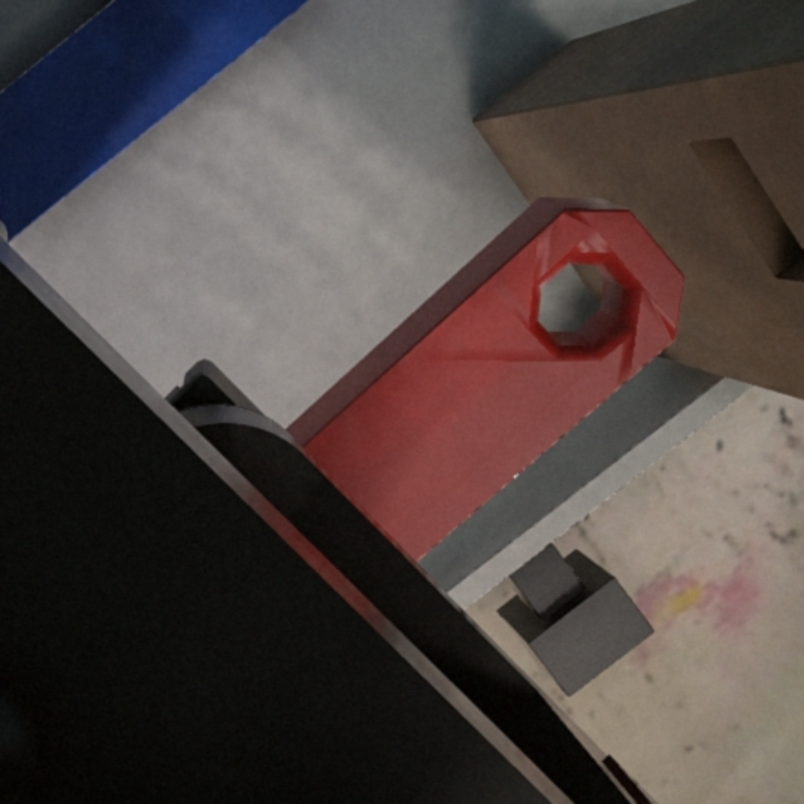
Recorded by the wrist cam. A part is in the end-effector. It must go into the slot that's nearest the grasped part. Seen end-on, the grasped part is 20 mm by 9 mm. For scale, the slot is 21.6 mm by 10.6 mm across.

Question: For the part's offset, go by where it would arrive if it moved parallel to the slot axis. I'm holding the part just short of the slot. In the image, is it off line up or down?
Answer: up

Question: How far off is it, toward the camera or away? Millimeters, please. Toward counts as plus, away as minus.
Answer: +15.3 mm

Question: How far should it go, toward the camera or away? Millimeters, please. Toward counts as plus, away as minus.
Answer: -15.3 mm

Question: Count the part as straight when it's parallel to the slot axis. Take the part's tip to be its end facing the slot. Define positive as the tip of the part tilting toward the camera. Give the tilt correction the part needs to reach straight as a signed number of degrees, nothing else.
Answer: -9

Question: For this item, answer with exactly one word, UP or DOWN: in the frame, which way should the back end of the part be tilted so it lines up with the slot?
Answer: UP

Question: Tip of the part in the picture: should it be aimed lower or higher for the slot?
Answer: lower

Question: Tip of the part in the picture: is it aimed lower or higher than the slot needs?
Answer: higher
